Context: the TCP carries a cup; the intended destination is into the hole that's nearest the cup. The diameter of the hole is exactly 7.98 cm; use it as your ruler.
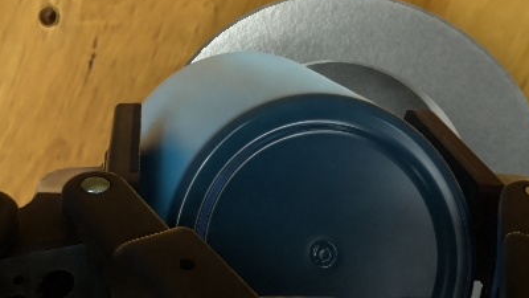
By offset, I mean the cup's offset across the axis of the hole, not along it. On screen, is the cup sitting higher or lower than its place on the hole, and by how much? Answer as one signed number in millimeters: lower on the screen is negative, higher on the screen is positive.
+3.3 mm

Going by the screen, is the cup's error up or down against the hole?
The error is up on the screen.

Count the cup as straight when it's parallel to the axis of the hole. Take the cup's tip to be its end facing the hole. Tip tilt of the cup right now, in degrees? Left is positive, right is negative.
+17°

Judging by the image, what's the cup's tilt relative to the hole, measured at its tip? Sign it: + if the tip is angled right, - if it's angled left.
-17°

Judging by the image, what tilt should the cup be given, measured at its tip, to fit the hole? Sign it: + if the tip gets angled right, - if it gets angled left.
17°

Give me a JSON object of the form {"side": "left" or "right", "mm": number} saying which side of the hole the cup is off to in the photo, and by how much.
{"side": "left", "mm": 26.1}

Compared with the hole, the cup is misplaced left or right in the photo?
Left
